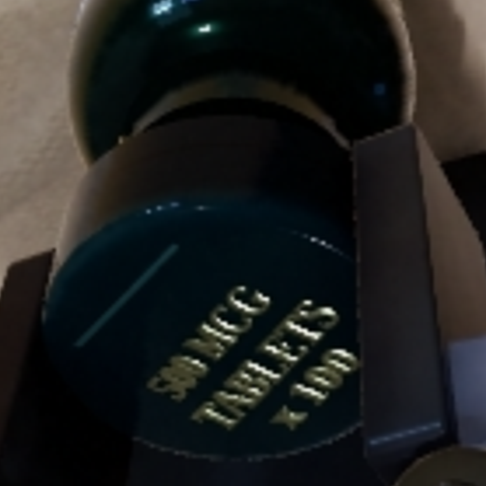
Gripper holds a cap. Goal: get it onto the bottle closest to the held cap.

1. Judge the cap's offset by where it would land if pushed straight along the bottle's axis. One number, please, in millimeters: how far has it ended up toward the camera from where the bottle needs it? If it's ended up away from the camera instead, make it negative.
-1.7 mm
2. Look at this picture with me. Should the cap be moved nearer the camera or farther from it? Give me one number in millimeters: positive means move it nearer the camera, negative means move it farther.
+1.7 mm
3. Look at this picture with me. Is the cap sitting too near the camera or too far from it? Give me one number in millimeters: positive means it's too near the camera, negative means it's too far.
-1.7 mm
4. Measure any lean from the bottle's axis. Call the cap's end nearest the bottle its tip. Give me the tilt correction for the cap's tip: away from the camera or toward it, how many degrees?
Away from the camera, 6°
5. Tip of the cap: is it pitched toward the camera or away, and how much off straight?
Toward, 6°
